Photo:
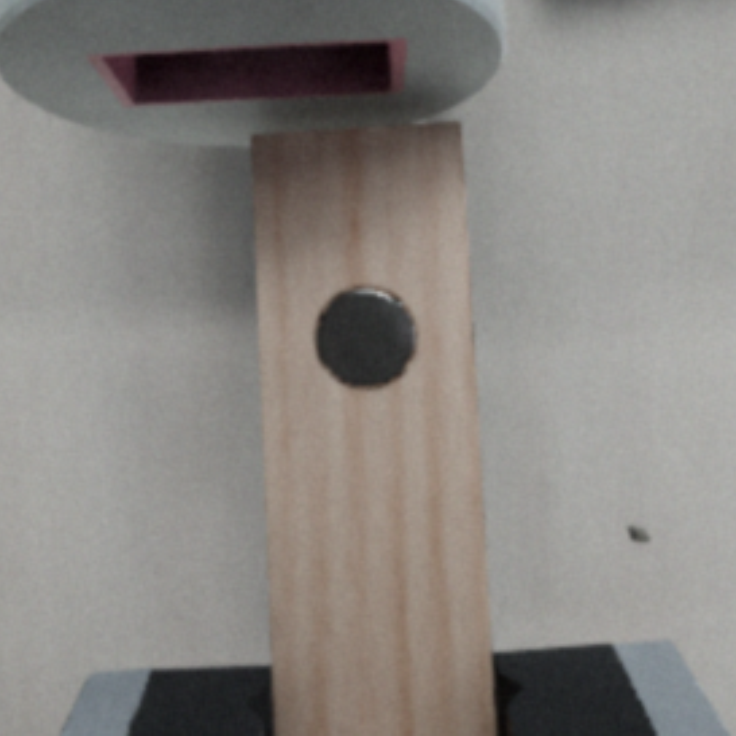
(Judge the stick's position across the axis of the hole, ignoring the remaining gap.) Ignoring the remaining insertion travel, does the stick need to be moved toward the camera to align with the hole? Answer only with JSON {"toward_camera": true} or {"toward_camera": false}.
{"toward_camera": true}
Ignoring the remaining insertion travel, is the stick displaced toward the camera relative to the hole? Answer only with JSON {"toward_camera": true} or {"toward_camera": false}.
{"toward_camera": false}
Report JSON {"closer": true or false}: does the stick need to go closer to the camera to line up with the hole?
{"closer": true}
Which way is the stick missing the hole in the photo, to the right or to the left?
It's missing it to the right.
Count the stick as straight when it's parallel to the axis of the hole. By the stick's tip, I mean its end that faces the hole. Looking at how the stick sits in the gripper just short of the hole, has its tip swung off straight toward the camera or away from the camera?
Its tip has swung 7.2° toward the camera.
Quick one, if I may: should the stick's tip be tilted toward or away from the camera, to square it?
Away
